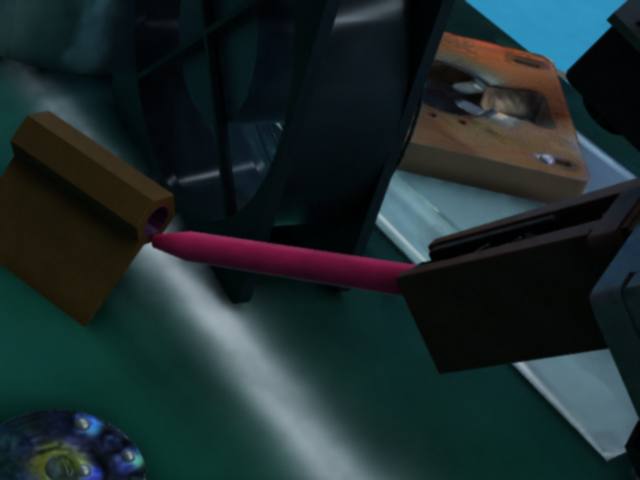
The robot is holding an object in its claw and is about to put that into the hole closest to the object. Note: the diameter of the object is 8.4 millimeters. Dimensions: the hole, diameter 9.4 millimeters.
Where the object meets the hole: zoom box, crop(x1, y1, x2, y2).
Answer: crop(110, 180, 270, 340)
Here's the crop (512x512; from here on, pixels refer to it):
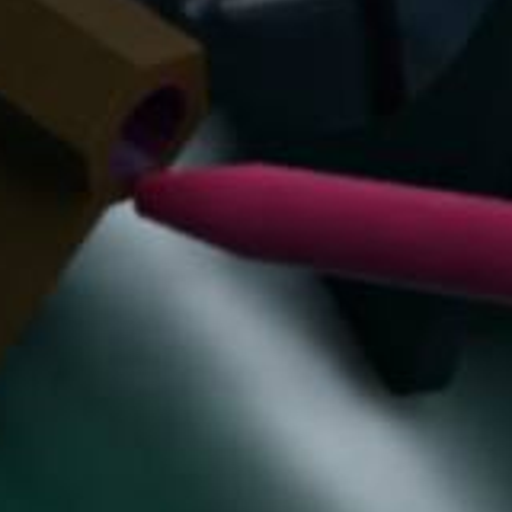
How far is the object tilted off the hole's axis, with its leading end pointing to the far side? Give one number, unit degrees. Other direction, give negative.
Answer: 12
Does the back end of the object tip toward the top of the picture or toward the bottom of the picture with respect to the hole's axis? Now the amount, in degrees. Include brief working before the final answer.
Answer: Leading end at [146, 195]
30 mm back along its center line: [430, 240]
If it were straight, that would be at [404, 375]
The difference has a component of 125.5 px toward the top of the picture
At about 11.79 px/mm, that's 125.5 / 11.79 = 10.6 mm
Its back end leans asin(10.6 / 30) = 21° that way, so its leading end points toward the bottom of the picture
Answer: up, 21°
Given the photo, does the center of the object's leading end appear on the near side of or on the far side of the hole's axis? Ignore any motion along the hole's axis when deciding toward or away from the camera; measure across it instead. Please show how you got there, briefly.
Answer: Leading end at [146, 195], hole at [148, 130]
Gap along the axis ≈ 1.7 mm
Pushed straight in, it lands at [131, 185]
Its miss has a component of 17.5 px to the far side
Scale that way ≈ 5.25 px/mm
Offset = 17.5 / 5.25 = 3.3 mm
Answer: far side
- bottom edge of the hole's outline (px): [117, 175]
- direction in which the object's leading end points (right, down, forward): [-0.87, -0.12, 0.48]
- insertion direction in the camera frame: [-0.78, -0.51, 0.35]
